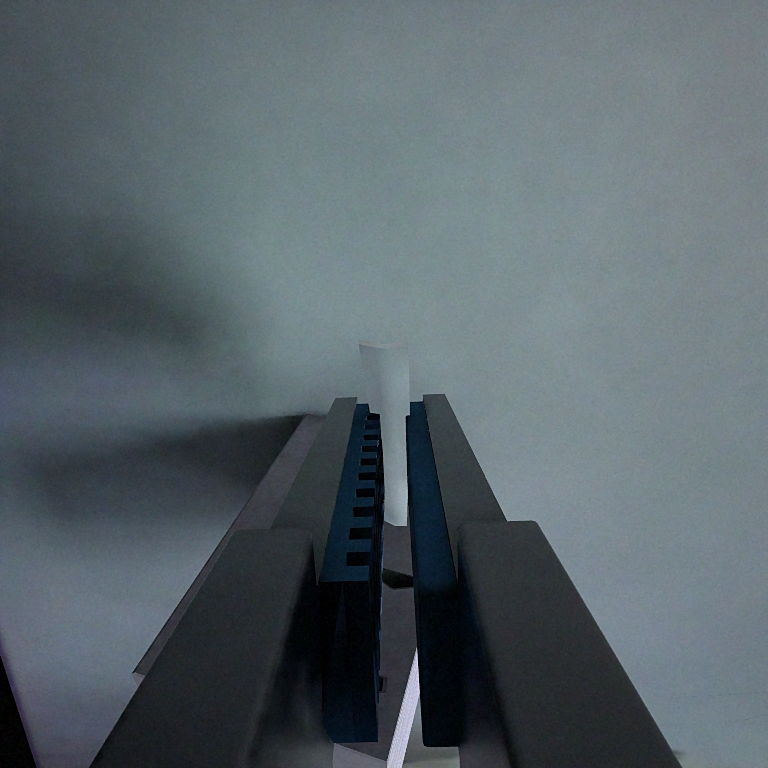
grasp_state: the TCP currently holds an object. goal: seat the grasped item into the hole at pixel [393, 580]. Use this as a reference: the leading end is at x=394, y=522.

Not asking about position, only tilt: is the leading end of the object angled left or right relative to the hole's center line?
right
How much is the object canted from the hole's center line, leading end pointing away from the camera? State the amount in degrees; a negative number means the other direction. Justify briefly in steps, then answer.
If it were straight, the object would be seen about 40° from end-on
It's seen about 28° from end-on
Its tail end leans 40 - 28 = 12° toward the camera, so its leading end points away from the camera
So: 12
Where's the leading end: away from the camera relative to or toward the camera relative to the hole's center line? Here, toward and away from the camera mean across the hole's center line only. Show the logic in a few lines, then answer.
Leading end at x=394, y=522, hole at x=393, y=580
Gap along the axis ≈ 7.7 mm
Pushed straight in, it lands at x=393, y=547
Its miss has a component of 32.5 px away from the camera
Scale that way ≈ 4.27 px/mm
Offset = 32.5 / 4.27 = 7.6 mm
So: away
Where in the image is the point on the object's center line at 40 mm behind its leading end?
x=384, y=388
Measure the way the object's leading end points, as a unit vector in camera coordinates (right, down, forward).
[0.05, 0.66, 0.75]
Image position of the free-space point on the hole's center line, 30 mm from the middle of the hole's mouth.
x=399, y=467
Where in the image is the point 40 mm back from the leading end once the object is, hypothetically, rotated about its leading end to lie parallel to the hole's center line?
x=403, y=349
